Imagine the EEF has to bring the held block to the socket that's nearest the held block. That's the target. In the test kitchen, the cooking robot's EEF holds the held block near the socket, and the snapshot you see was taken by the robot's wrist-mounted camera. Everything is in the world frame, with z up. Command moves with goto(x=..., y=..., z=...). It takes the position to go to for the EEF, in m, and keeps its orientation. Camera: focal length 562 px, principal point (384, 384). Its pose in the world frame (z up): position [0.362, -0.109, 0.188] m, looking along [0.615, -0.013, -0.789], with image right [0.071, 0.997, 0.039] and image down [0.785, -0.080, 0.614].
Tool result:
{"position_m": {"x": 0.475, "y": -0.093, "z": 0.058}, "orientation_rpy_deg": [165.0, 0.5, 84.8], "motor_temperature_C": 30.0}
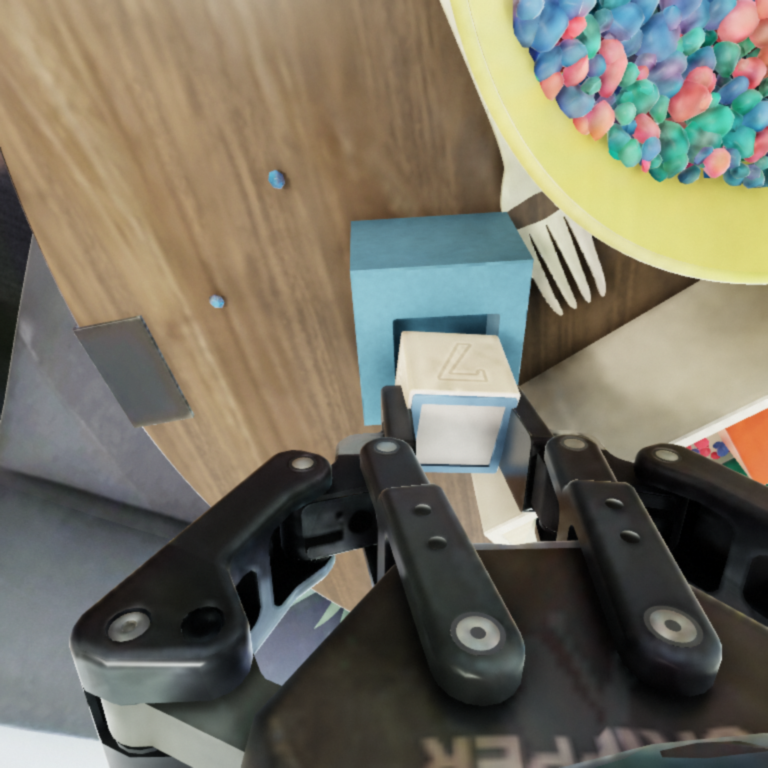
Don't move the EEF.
goto(x=0.475, y=-0.093, z=0.058)
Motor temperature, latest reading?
30.0 C
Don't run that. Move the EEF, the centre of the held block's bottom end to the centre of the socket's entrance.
goto(x=0.475, y=-0.091, z=0.051)
